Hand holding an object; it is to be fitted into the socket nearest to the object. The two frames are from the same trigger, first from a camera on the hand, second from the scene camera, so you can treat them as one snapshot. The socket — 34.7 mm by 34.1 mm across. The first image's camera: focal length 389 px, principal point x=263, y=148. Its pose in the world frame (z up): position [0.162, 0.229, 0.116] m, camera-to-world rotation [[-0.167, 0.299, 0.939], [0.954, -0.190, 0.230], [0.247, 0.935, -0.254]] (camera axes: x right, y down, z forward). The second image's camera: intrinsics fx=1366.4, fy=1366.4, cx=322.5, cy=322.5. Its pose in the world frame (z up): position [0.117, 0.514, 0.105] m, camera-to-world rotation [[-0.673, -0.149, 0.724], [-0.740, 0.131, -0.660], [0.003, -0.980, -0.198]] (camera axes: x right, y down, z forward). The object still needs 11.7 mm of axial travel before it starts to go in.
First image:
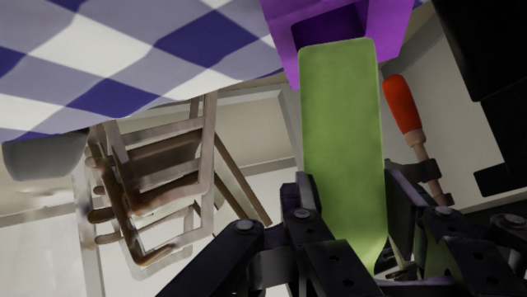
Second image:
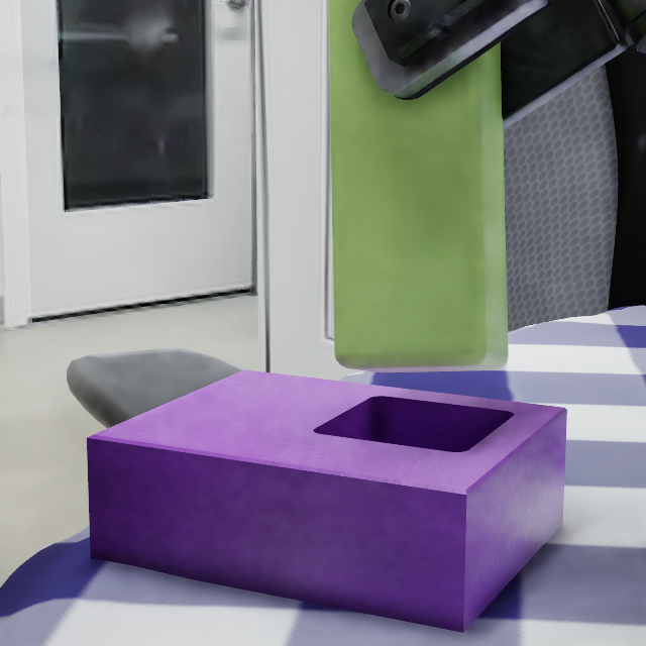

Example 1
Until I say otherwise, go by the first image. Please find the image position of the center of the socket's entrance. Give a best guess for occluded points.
x=330, y=31
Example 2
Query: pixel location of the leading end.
x=338, y=51
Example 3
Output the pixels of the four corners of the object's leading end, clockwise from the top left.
x=297, y=45, x=372, y=33, x=376, y=55, x=312, y=64
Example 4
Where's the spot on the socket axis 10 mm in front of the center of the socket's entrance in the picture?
x=336, y=50
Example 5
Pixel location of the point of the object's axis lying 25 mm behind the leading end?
x=342, y=106
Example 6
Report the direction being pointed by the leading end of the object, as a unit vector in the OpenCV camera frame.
[-0.04, -1.00, 0.09]
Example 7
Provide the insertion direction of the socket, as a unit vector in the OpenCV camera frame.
[-0.25, -0.94, 0.25]
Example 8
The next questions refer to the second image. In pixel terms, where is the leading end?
x=424, y=369
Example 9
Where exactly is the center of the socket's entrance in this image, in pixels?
x=416, y=422
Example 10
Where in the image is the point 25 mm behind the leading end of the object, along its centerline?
x=422, y=251
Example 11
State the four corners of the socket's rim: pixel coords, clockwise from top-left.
x=307, y=432, x=375, y=394, x=518, y=412, x=464, y=453
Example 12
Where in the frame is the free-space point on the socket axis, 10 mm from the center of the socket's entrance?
x=416, y=376
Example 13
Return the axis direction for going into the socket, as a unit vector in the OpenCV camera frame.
[0.00, 0.98, 0.20]
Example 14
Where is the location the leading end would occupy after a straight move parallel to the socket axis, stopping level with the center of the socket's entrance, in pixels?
x=423, y=423
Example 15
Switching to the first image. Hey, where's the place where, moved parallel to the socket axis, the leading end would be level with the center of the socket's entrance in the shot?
x=331, y=28
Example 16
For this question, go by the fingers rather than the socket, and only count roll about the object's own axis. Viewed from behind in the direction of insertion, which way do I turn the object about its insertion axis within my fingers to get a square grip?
Clockwise
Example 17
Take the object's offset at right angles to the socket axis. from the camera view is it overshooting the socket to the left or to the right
to the right
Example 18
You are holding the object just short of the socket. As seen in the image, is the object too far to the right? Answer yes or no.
Yes
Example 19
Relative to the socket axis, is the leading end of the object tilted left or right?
Right
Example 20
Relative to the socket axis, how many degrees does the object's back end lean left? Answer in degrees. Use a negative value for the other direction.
14.4
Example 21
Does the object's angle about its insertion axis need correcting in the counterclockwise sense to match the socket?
No.
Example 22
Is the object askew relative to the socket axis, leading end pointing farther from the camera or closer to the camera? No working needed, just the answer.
Closer
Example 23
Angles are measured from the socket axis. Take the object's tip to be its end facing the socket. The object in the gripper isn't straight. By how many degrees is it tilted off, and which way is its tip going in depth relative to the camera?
6.1°, tip toward the camera
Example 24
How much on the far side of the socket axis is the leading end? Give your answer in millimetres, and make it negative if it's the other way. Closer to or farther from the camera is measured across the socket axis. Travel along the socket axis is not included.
-2
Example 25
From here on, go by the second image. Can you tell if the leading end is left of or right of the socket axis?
Right
